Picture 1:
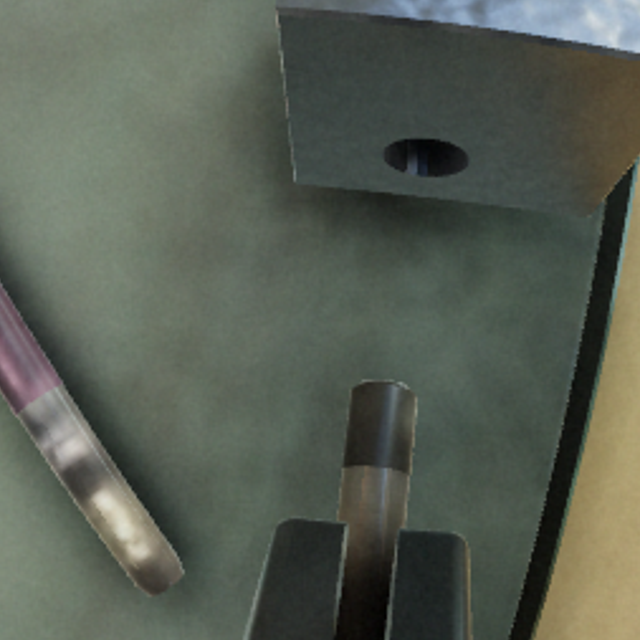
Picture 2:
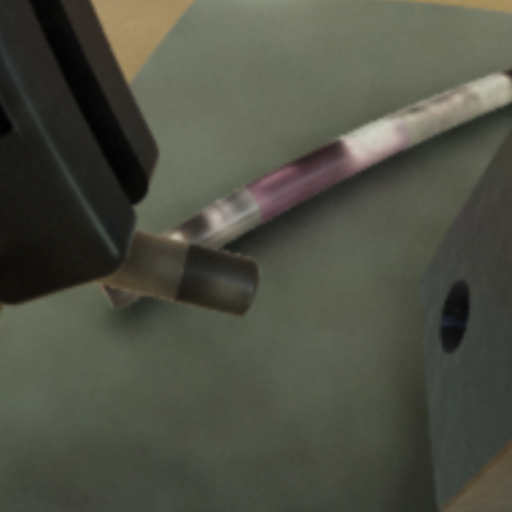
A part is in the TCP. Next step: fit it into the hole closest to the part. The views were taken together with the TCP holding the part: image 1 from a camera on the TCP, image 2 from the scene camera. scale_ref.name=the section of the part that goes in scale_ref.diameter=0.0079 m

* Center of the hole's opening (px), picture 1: [425, 158]
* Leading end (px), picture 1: [384, 386]
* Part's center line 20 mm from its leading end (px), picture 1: [367, 558]
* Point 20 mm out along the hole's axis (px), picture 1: [413, 317]
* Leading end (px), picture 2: [254, 289]
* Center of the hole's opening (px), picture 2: [454, 316]
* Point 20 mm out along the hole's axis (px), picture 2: [313, 292]
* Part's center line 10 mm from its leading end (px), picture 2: [184, 272]
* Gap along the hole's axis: 27.5 mm
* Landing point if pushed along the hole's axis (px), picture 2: [441, 320]
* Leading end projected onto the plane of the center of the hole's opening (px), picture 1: [403, 171]

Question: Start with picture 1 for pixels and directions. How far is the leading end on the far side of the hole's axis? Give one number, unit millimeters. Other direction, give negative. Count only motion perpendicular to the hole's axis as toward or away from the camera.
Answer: 4.2

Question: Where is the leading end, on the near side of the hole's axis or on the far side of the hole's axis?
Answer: Far side

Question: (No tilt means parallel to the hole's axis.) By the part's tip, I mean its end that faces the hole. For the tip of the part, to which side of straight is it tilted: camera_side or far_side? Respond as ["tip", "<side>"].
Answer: ["tip", "far_side"]

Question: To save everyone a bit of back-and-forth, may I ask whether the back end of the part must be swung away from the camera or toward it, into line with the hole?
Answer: Away

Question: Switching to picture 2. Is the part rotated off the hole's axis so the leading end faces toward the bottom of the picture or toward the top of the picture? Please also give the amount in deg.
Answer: Down, 5°

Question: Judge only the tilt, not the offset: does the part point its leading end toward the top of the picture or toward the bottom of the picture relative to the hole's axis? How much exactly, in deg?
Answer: Down, 5°
